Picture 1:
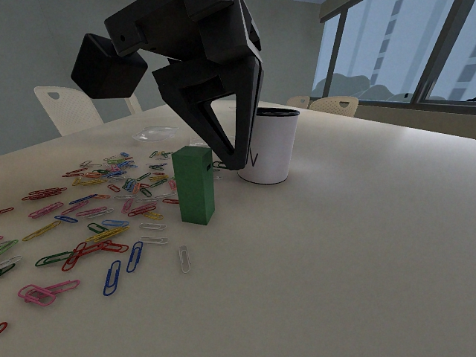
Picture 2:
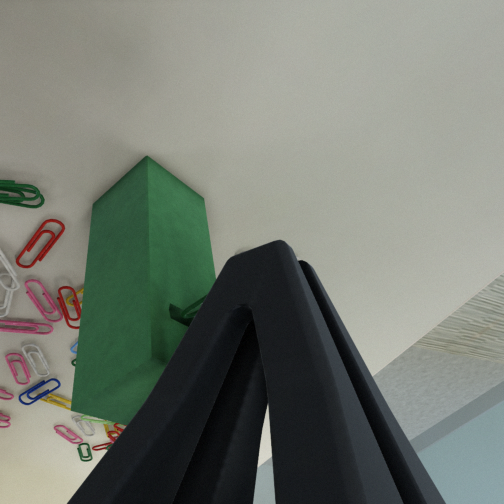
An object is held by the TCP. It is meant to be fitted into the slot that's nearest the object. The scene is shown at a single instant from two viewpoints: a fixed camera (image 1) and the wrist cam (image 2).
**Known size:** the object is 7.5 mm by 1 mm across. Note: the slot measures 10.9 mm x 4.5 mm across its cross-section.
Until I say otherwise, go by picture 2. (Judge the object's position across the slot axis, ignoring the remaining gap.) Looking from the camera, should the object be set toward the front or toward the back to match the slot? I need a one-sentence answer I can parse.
It should be set toward the back.

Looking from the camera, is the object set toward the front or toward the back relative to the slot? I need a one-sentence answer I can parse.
It is set toward the front.
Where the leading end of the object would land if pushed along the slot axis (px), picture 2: (176, 322)

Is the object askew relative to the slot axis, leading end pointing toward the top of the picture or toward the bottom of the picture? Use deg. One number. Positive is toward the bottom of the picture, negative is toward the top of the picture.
-1.2

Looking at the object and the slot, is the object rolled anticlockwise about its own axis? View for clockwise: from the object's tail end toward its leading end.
Yes
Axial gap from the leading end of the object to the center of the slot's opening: 2.5 mm
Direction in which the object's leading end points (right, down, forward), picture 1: [-0.97, -0.14, 0.20]
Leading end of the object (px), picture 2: (184, 317)
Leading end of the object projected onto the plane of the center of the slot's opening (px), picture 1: (209, 163)
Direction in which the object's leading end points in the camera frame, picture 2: [-0.78, 0.52, 0.34]
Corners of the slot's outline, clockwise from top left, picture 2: (168, 302), (200, 318), (202, 333), (169, 317)
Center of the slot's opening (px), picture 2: (185, 318)
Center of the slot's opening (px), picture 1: (208, 167)
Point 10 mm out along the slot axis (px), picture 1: (219, 168)
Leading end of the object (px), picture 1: (212, 163)
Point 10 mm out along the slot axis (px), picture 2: (215, 297)
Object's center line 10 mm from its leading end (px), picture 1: (222, 165)

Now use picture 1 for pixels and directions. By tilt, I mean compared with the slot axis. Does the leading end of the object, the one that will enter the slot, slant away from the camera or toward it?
away

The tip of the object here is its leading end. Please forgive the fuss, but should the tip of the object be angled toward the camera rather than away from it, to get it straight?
Yes
